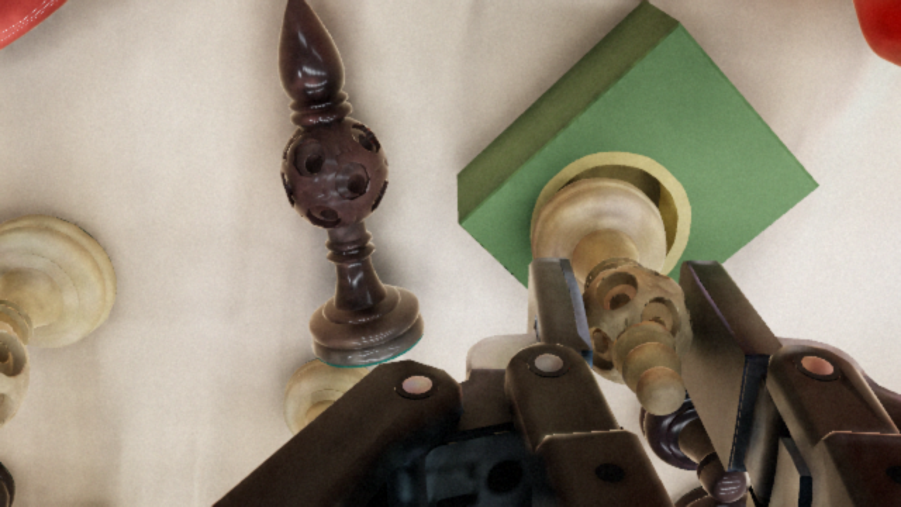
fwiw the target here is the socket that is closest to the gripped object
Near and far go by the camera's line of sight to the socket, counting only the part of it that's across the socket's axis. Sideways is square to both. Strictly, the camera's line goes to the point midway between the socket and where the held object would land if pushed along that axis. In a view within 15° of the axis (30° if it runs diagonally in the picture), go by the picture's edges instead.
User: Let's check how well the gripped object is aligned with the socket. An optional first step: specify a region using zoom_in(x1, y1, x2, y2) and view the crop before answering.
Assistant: zoom_in(460, 60, 810, 410)
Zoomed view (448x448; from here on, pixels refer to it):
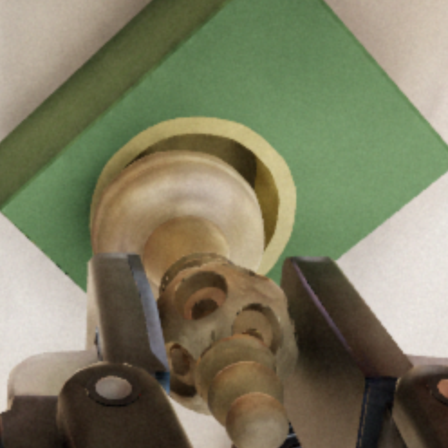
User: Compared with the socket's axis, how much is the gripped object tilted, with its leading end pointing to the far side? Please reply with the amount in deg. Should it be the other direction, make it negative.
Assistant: 0
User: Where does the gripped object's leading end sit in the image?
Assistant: x=174, y=227
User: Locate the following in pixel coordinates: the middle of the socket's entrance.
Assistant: x=192, y=214
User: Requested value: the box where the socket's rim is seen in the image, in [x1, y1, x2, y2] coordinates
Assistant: [106, 133, 279, 291]
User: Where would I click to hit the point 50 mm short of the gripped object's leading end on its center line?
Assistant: x=232, y=372
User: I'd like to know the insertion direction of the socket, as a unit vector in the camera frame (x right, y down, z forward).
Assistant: [0.00, -0.40, 0.92]
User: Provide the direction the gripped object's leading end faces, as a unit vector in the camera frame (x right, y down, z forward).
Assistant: [0.00, -0.40, 0.91]
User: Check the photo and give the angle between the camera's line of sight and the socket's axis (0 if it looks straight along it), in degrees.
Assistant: 24 degrees
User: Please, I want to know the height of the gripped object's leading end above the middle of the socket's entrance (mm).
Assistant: 3 mm
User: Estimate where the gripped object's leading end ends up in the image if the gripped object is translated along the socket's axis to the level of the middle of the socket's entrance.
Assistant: x=171, y=220
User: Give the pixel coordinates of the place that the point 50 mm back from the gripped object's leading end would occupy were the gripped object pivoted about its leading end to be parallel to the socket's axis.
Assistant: x=233, y=371
